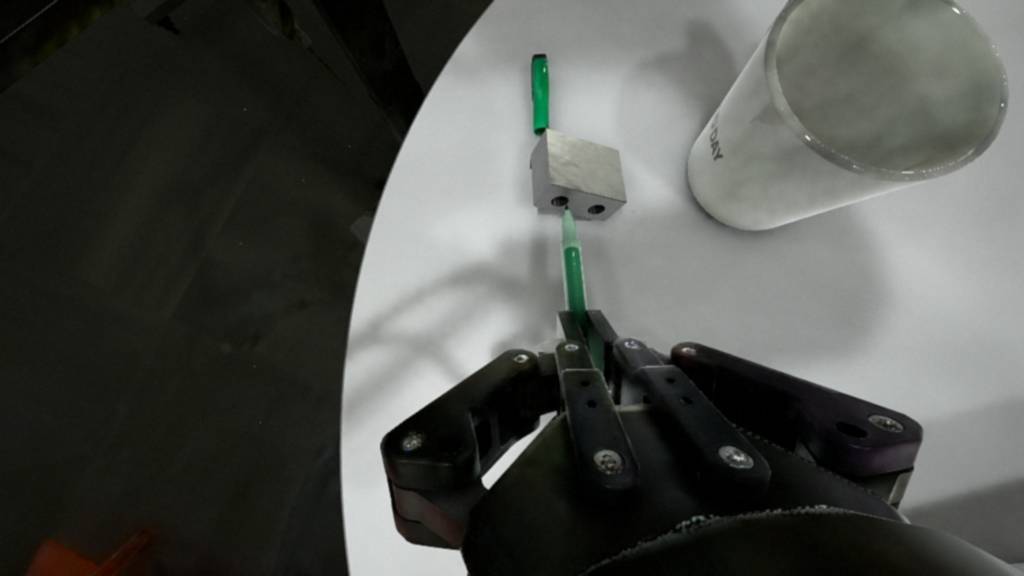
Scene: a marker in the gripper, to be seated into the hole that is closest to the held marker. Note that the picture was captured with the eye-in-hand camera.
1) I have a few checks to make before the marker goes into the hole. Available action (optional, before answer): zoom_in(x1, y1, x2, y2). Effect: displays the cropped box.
zoom_in(500, 170, 600, 270)
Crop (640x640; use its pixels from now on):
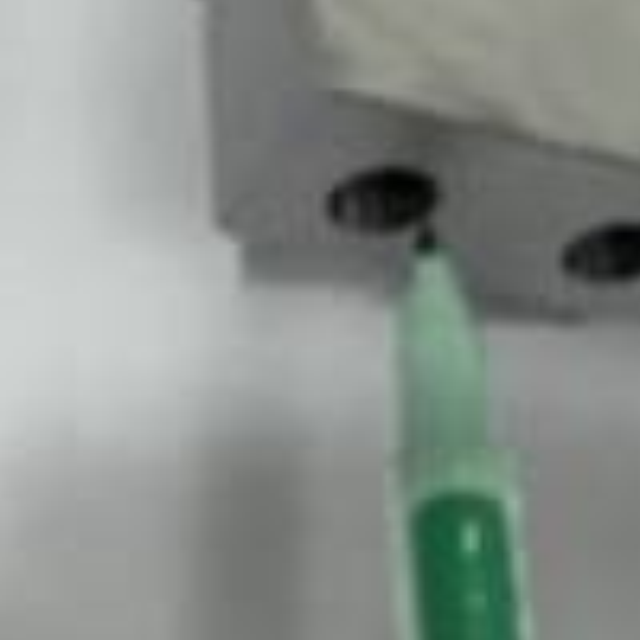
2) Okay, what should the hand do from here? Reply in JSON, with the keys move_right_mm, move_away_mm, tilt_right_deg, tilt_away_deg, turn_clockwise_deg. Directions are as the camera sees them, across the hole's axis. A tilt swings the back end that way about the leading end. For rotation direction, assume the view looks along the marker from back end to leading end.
{"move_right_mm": -3.5, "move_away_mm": -2.8, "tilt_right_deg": 0, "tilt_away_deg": 0, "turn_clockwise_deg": 0}
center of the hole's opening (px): (383, 201)
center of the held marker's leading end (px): (424, 216)
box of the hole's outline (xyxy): [325, 166, 440, 234]
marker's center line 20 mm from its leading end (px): (444, 414)
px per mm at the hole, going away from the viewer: 6.6
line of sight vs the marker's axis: 56°
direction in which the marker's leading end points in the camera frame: [-0.03, -0.93, 0.36]
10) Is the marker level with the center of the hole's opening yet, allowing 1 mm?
yes
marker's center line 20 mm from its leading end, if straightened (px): (442, 414)
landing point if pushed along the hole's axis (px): (424, 214)
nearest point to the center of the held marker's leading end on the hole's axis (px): (383, 202)
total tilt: 1°
